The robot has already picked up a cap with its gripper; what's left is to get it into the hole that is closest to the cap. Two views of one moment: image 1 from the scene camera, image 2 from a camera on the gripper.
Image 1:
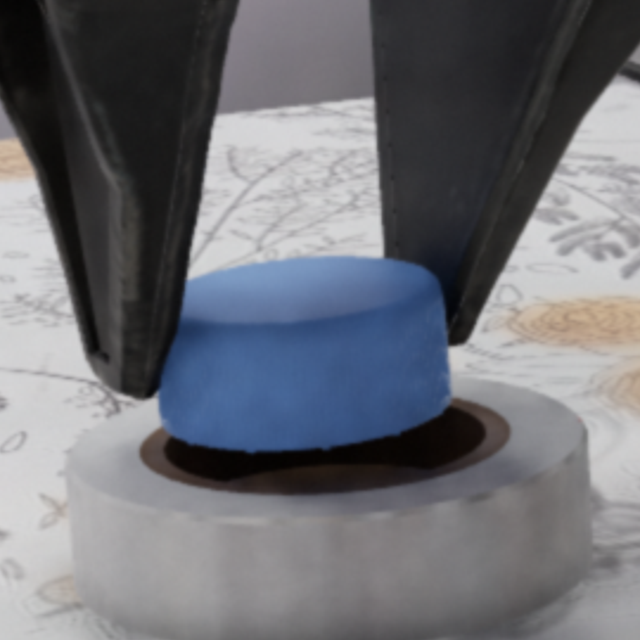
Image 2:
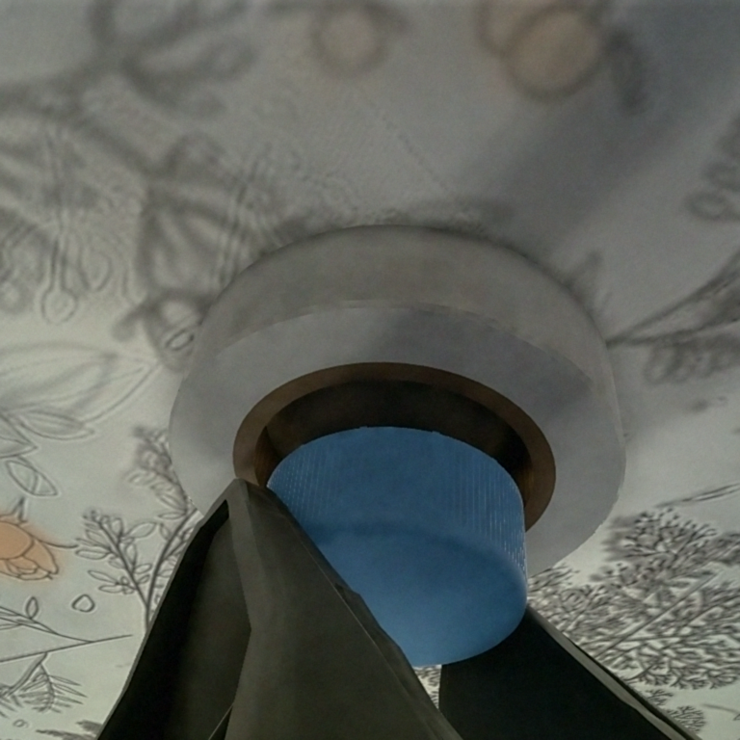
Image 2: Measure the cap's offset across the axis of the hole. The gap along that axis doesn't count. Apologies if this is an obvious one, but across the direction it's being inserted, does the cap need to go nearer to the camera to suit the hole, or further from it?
nearer
